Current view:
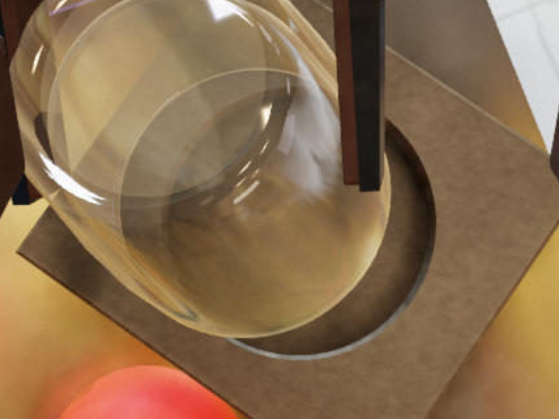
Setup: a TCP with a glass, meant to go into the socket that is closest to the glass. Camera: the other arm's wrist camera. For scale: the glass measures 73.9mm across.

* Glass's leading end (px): (247, 195)
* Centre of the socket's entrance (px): (298, 221)
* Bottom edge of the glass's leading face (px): (241, 338)
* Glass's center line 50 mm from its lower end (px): (193, 132)
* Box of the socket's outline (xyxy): [161, 86, 436, 360]
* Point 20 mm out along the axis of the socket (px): (300, 216)

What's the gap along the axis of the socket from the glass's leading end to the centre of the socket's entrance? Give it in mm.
Can't tell exactly from nearly end-on: roughly 10 to 34 mm. A side view would help.
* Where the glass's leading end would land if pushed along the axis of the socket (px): (249, 199)

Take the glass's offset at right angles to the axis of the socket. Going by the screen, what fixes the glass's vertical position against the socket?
Bring it lower

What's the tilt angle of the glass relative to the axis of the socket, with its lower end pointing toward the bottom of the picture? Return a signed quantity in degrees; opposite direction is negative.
10

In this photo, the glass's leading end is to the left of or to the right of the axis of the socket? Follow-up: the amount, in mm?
Left, 13 mm

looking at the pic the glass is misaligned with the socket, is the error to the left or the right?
to the left

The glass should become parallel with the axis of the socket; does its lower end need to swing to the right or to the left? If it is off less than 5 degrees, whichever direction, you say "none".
Left

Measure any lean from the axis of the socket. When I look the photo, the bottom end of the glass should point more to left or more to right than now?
left
